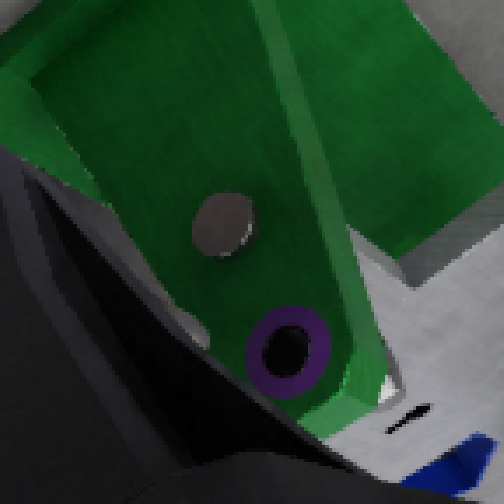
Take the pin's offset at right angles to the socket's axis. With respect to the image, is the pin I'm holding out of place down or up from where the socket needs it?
down
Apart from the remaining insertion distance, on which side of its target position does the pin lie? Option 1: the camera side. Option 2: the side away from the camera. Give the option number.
1
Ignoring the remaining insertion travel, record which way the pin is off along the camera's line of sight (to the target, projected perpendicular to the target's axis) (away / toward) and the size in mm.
Toward, 2.7 mm
